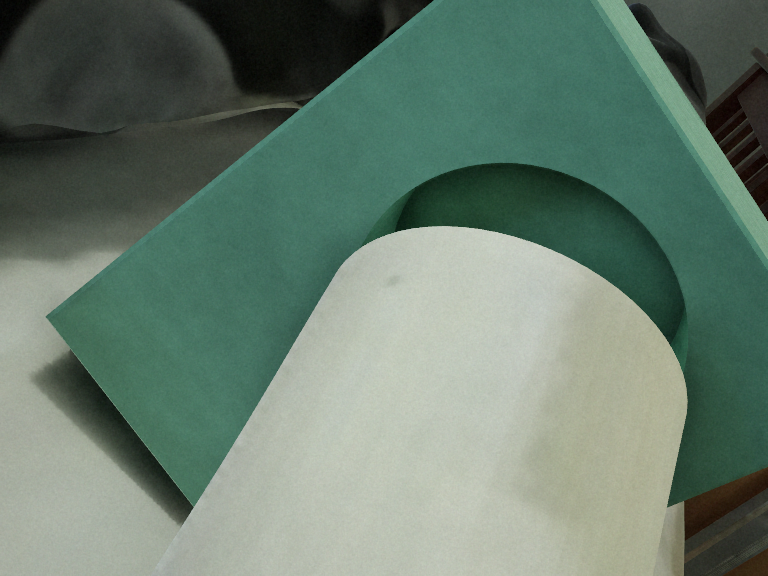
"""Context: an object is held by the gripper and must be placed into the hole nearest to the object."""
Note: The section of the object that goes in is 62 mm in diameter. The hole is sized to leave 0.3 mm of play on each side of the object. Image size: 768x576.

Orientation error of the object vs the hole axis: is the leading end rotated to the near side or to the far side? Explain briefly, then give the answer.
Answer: Leading end at (495, 367)
30 mm back along its center line: (432, 519)
If it were straight, that would be at (453, 460)
The difference has a component of 73.9 px to the far side
At about 5.77 px/mm, that's 73.9 / 5.77 = 12.8 mm
Its rear end leans asin(12.8 / 30) = 25° that way, so its leading end points to the near side
So: Near side

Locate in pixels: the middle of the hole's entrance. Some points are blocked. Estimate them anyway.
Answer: (507, 331)

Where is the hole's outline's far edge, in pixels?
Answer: (448, 460)

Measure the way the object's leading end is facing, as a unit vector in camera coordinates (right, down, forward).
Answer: [0.39, -0.68, 0.62]

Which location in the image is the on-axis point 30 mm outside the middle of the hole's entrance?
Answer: (472, 407)

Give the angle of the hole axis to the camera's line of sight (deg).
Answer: 25 degrees

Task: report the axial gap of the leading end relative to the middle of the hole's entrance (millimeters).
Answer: 14.9 mm

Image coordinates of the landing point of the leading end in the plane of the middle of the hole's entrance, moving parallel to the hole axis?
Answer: (510, 332)

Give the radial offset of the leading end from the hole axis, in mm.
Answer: 0.6 mm
